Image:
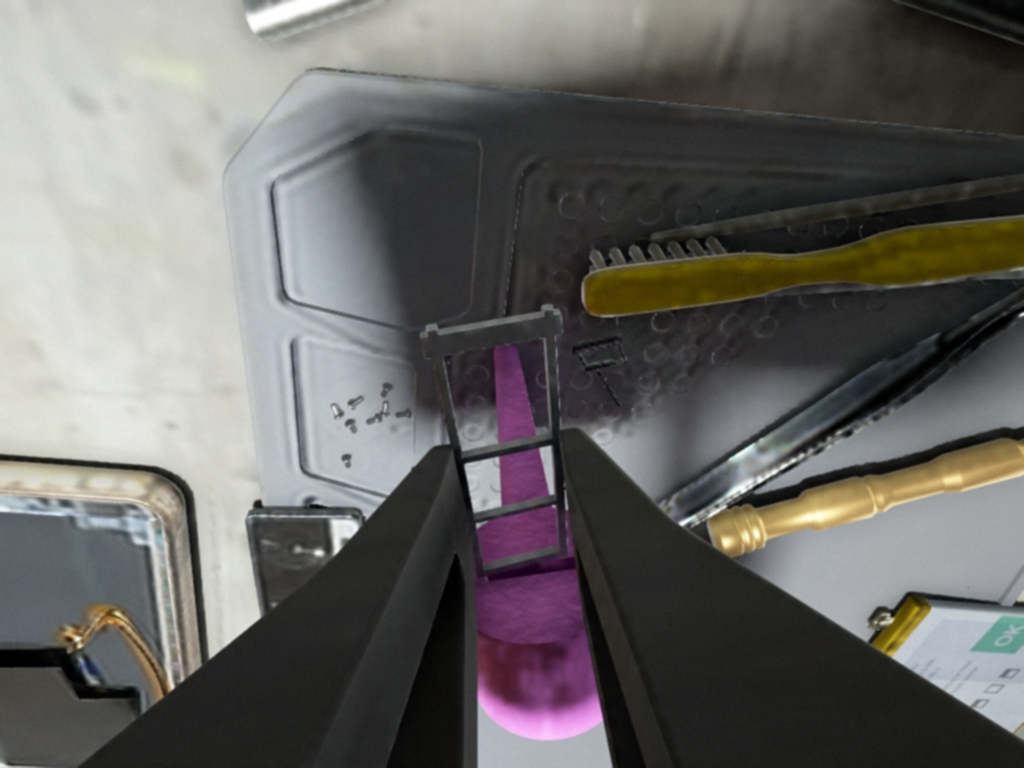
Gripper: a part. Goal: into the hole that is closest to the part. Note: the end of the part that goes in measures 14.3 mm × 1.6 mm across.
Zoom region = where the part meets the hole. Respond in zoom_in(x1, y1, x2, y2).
zoom_in(260, 240, 700, 680)
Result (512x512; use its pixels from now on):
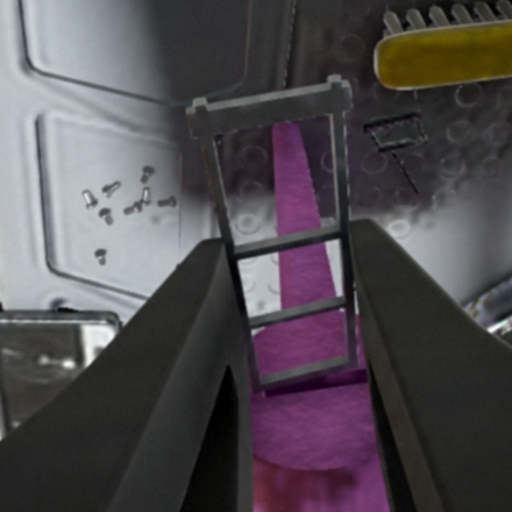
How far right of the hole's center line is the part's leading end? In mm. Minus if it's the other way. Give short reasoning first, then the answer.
Leading end at (305, 379), hole at (320, 382)
Gap along the axis ≈ 1.1 mm
Pushed straight in, it lands at (306, 385)
Its miss has a component of 13.6 px left
Scale that way ≈ 7.73 px/mm
Offset = 13.6 / 7.73 = 1.8 mm
Answer: -1.8
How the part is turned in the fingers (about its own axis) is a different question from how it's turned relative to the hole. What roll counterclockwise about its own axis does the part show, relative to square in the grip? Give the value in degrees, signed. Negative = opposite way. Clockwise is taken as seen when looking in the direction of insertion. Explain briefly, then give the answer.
Across its leading end, its midline runs from (251, 390) to (359, 368)
Square in the fingers, that would run from (251, 385) to (360, 374)
So it's rolled about 7° counterclockwise
Answer: 7
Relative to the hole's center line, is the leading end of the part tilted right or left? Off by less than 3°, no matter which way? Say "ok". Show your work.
Leading end at (305, 379)
30 mm back along its center line: (278, 189)
If it were straight, that would be at (274, 191)
The difference has a component of 4.4 px right
At about 9.24 px/mm, that's 4.4 / 9.24 = 0.5 mm
Its tail end leans asin(0.5 / 30) = 1° that way, so its leading end points left
Answer: ok
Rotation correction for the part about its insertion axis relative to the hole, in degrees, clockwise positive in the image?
+5
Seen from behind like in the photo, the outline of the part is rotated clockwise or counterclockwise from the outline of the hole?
counterclockwise
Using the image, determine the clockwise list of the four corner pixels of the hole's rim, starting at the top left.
(262, 383), (376, 367), (379, 381), (263, 397)
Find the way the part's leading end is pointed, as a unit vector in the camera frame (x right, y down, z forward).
[0.11, 0.83, 0.55]
